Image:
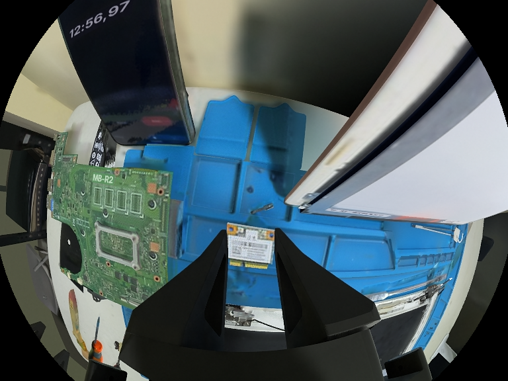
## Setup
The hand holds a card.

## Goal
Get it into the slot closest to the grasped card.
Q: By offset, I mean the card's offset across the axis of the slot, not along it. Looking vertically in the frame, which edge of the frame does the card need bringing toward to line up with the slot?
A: The bottom edge
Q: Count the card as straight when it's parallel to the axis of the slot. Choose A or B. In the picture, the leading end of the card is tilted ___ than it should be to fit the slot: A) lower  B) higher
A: B
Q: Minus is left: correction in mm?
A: 5.8 mm
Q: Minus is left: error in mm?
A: -5.8 mm
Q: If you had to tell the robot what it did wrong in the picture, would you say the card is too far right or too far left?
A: I'd say it's too far left.
